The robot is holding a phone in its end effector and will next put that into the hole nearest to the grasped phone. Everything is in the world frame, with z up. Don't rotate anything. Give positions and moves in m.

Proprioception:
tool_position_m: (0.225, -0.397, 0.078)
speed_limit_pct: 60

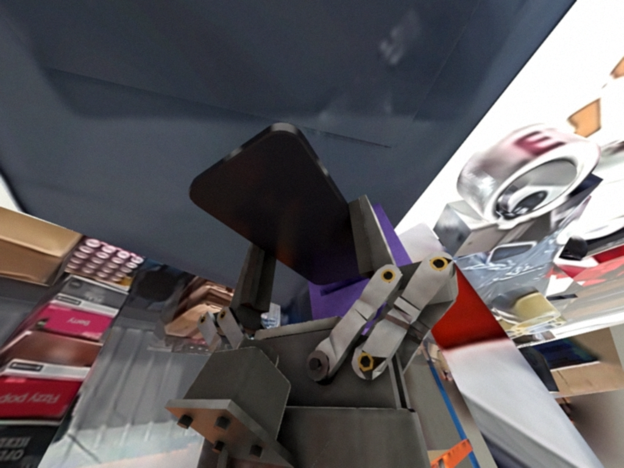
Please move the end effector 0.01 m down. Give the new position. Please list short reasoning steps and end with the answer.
Now at (0.225, -0.397, 0.078)
Move by (0.000, 0.000, -0.010)
x: 0.225 + 0.000 = 0.225
y: -0.397 + 0.000 = -0.397
z: 0.078 - 0.010 = 0.068
Final answer: (0.225, -0.397, 0.068)
